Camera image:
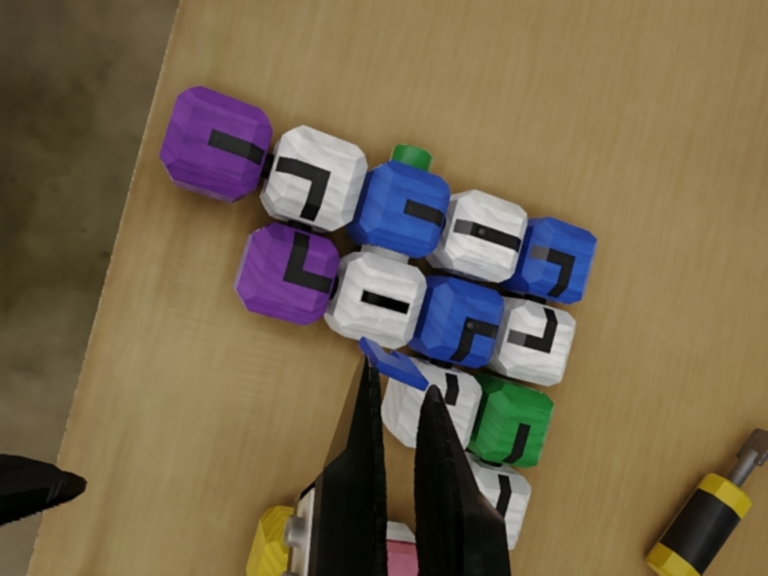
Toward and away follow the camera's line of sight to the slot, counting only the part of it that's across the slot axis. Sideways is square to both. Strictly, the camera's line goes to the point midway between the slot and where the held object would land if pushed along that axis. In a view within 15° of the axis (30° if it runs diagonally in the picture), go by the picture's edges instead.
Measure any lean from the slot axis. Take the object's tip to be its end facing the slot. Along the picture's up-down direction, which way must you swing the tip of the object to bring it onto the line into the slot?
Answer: Downward
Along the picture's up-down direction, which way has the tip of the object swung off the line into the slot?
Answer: Upward
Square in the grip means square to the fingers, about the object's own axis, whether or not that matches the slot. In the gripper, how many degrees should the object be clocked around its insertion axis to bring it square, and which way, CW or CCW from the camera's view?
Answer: 8° CCW
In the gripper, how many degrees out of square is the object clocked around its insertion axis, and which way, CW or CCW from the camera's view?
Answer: 8° CW
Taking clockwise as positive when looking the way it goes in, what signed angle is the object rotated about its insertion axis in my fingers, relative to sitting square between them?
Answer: 8°
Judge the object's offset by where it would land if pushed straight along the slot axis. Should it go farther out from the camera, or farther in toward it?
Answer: Farther out from the camera, 2 mm.
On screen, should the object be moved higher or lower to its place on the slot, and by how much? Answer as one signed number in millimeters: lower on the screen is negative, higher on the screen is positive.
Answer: +14 mm
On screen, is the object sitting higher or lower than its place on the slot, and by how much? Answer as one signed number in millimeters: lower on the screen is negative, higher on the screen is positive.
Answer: -14 mm
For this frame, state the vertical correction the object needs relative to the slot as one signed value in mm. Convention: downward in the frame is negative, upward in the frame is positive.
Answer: +14 mm
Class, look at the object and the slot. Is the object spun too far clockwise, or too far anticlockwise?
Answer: clockwise
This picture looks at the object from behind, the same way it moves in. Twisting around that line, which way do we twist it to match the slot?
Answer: Counterclockwise.
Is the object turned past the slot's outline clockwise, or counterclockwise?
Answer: clockwise
